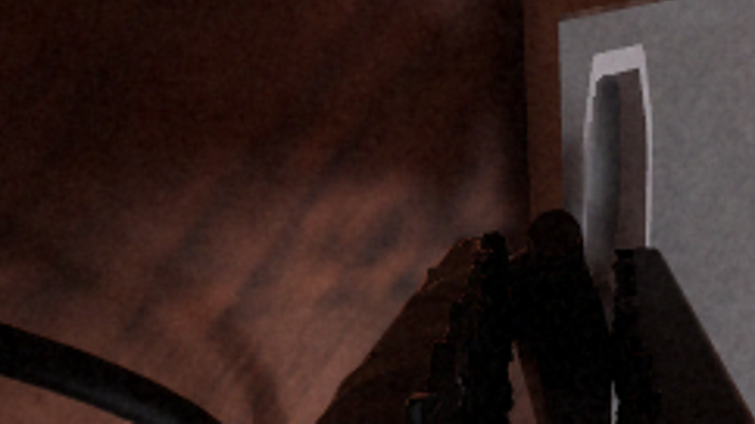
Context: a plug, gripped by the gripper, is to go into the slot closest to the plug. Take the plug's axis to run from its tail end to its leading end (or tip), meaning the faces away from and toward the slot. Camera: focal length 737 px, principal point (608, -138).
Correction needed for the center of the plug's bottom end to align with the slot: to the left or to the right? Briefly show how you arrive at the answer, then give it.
Leading end at (539, 282), slot at (617, 213)
Gap along the axis ≈ 4.2 mm
Pushed straight in, it lands at (529, 256)
Its miss has a component of 98.3 px to the left
Scale that way ≈ 7.86 px/mm
Offset = 98.3 / 7.86 = 12.5 mm
Answer: right
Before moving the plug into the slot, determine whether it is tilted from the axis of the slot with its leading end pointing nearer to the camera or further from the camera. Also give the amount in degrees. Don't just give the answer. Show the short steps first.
Leading end at (539, 282)
10 mm back along its center line: (566, 363)
If it were straight, that would be at (564, 352)
The difference has a component of 12.2 px further from the camera
At about 5.97 px/mm, that's 12.2 / 5.97 = 2.0 mm
Its tail end leans asin(2.0 / 10) = 12° that way, so its leading end points nearer to the camera
Answer: 12 degrees nearer
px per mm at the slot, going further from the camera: 5.5
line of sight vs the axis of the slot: 48 degrees
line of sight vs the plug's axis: 61 degrees
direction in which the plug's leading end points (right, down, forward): [-0.38, -0.48, 0.79]
